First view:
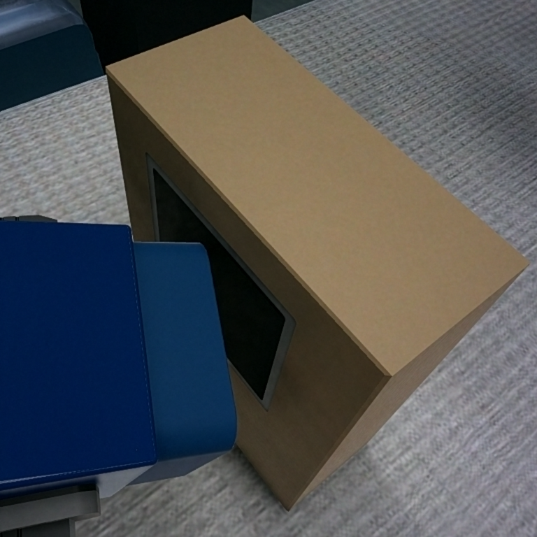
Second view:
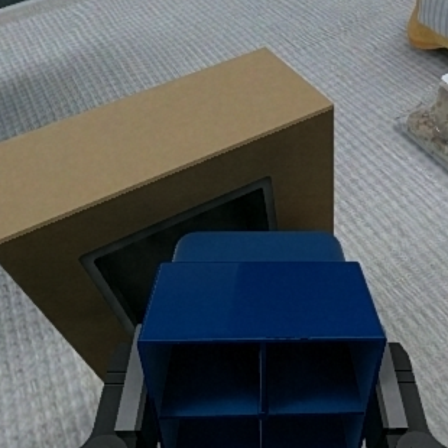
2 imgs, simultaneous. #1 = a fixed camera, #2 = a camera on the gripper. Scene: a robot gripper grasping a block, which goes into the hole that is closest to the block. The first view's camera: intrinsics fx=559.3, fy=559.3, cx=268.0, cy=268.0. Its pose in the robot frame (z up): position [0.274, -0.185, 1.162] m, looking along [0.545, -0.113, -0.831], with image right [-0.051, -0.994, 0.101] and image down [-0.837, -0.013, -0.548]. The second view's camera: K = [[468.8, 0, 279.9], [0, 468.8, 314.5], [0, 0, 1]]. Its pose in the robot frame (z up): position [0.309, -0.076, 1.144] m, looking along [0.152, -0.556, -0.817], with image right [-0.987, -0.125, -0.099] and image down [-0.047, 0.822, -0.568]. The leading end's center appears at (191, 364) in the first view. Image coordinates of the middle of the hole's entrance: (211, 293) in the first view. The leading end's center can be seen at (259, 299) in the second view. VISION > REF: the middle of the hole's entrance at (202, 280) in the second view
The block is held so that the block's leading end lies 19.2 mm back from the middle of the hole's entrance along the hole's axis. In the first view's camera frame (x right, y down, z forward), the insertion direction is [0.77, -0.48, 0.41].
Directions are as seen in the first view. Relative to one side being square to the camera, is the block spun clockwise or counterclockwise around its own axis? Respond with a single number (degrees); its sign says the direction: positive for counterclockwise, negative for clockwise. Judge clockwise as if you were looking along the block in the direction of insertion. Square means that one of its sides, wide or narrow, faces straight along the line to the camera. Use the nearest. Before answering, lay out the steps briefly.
Across its leading end, its midline runs from (178, 277) to (205, 464)
Square to the camera, that would run from (185, 269) to (196, 465)
So it's rolled about 16° counterclockwise
=> +16
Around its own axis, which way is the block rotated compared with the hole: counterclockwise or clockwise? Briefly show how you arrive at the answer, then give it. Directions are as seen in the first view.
Across its leading end, its midline runs from (178, 277) to (205, 464)
Matched to the hole, that would run from (174, 286) to (211, 459)
So it's rolled about 11° clockwise
=> clockwise
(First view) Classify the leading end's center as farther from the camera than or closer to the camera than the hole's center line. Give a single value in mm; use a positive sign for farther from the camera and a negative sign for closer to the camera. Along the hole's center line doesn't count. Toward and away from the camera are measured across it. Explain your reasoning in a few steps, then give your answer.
The first view: leading end at (191, 364), hole at (211, 293)
The second view: leading end at (259, 299), hole at (202, 280)
Let g be the gap along the axis, d the offset away from the first view's camera, and s the offset downward in the first view
s ≈ 15.6 mm
In the first view it looks 16.9 mm out along the axis: 0.95 g + 0.31 d - 0.01 s = 16.9
In the second view it looks 15.4 mm across the axis (right is positive): -0.49 d + 0.87 s = 15.4
Solving: g = 19.2 mm, d = -3.7 mm
=> -3.7
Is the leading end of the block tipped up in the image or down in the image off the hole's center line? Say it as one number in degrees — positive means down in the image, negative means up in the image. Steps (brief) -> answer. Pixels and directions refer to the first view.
Leading end at (191, 364)
50 mm back along its center line: (13, 378)
If it were straight, that would be at (38, 465)
The difference has a component of 86.5 px up in the image
At about 3.68 px/mm, that's 86.5 / 3.68 = 23.5 mm
Its rear end leans asin(23.5 / 50) = 28° that way, so its leading end points down in the image
=> +28
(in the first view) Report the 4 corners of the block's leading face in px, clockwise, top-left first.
(205, 231), (243, 444), (178, 479), (157, 311)
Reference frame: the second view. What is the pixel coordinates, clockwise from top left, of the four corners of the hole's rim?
(92, 260), (262, 186), (279, 294), (152, 356)
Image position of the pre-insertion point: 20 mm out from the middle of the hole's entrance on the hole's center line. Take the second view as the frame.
(222, 315)
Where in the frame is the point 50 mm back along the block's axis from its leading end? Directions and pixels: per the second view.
(261, 397)
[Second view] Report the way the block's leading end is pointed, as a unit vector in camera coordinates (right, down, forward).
[-0.05, -0.63, 0.78]
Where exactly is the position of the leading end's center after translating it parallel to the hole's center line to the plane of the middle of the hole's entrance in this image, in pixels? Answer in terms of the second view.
(238, 268)
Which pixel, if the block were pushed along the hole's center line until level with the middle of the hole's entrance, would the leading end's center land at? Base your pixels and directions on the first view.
(240, 331)
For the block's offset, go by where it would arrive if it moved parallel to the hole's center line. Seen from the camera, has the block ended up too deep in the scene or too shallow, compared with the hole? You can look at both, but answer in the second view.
Too deep
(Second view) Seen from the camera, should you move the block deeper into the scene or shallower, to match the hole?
Shallower
